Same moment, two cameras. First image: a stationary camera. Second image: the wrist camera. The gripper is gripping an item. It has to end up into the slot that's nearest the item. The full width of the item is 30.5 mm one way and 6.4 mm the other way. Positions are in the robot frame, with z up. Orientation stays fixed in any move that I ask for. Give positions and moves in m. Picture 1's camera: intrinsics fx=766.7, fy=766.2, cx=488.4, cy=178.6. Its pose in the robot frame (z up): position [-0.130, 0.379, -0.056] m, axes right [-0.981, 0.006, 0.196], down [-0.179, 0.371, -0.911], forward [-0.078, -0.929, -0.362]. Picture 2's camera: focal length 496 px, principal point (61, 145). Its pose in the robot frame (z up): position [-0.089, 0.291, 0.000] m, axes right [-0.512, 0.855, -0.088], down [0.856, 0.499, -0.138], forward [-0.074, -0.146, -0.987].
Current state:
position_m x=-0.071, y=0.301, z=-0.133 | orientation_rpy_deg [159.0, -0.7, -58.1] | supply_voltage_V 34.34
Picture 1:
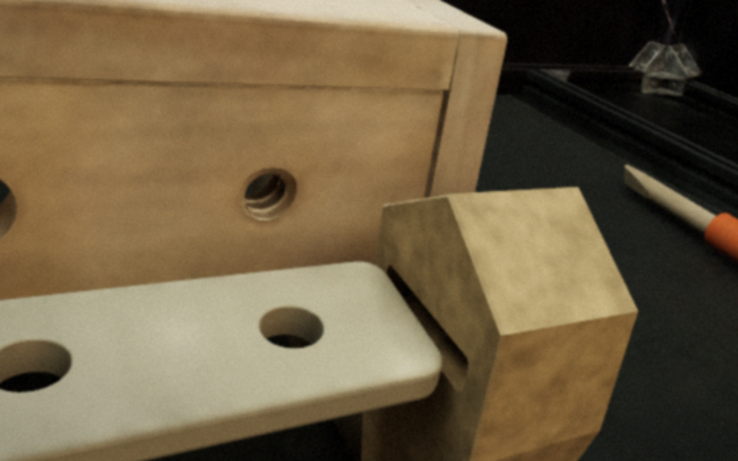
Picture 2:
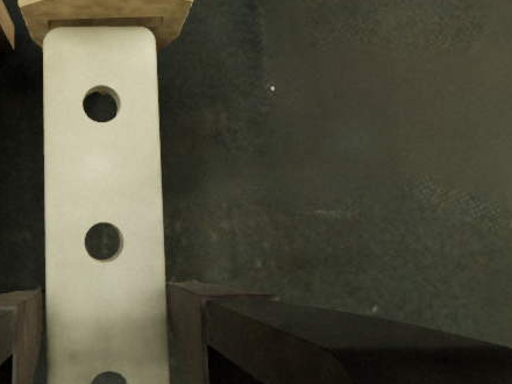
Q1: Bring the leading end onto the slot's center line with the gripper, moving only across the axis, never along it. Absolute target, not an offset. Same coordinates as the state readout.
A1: x=-0.072, y=0.302, z=-0.133
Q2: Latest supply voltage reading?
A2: 34.34 V
